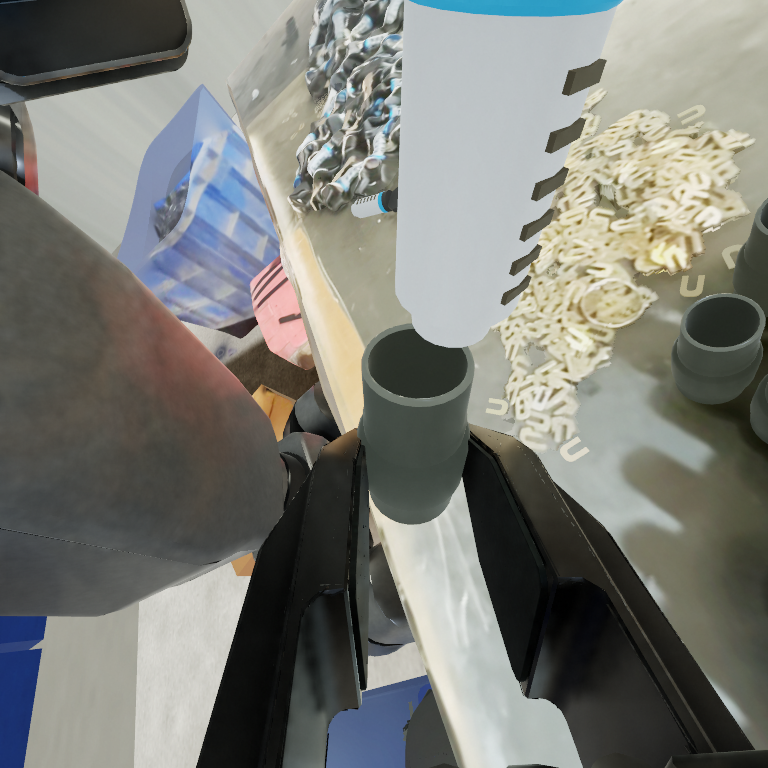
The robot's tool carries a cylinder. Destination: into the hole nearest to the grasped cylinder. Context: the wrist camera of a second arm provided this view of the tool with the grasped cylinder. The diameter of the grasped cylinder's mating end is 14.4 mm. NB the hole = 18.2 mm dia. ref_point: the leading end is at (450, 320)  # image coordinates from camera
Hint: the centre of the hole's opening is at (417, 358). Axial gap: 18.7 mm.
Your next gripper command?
Swing the cylinder's back end 3° left and 2° to the far side, pivoting on its leading end. Shift the cylinder 4.5 mm left and 11.5 mm to the far side. Then push it straight in.

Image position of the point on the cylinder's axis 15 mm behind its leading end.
(470, 205)

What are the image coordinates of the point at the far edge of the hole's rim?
(421, 326)

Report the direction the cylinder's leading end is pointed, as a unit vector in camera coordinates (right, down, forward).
[-0.01, 0.63, 0.77]

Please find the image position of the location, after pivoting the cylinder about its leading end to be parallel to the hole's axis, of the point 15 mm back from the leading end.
(463, 202)

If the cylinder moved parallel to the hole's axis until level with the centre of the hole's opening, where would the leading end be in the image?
(440, 410)
